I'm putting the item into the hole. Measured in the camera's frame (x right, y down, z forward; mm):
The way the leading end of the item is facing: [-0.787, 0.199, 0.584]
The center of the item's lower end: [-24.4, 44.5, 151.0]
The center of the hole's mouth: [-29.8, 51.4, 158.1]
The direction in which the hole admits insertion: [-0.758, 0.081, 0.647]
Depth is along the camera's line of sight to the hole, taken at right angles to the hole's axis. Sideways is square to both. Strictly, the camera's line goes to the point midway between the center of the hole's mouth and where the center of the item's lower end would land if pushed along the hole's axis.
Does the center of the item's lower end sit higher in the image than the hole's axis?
Yes
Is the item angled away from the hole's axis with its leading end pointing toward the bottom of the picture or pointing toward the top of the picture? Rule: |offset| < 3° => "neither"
Down
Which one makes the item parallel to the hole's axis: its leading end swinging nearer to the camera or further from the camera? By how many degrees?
Further, 1°
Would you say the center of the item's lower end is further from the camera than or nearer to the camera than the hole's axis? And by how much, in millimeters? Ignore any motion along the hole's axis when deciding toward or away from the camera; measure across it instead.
Nearer, 4.0 mm
